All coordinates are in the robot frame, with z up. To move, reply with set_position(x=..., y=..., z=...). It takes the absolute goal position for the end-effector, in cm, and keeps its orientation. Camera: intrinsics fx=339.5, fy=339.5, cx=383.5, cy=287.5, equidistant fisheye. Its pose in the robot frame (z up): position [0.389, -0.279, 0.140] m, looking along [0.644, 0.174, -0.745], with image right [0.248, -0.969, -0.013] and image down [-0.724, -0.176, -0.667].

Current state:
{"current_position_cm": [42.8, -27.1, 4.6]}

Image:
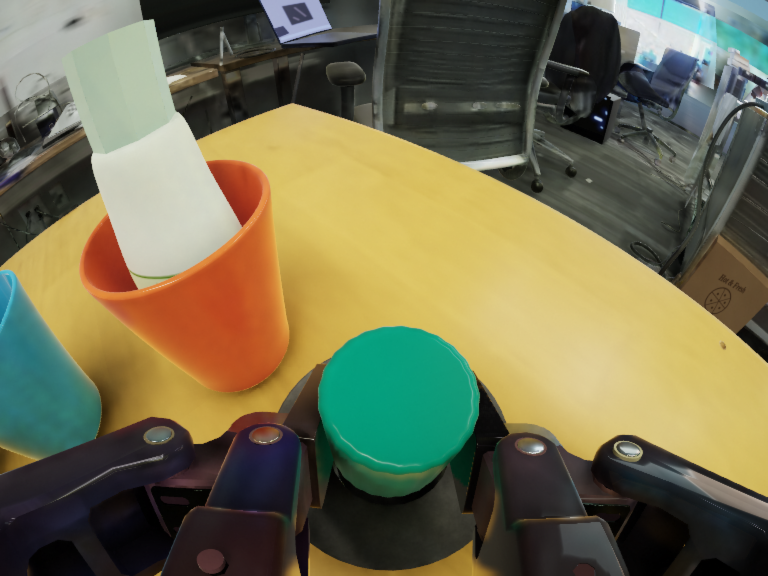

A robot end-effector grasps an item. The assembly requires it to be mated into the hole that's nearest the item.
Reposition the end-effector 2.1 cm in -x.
set_position(x=40.7, y=-27.1, z=4.6)
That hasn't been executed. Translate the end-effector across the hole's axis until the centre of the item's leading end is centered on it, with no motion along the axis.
set_position(x=42.8, y=-27.1, z=4.6)
